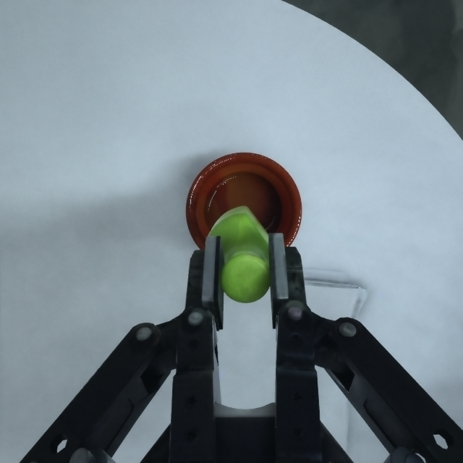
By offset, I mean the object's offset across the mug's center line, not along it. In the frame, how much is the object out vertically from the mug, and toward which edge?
12.4 mm, toward the bottom edge

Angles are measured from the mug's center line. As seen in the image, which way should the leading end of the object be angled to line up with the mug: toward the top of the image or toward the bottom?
bottom
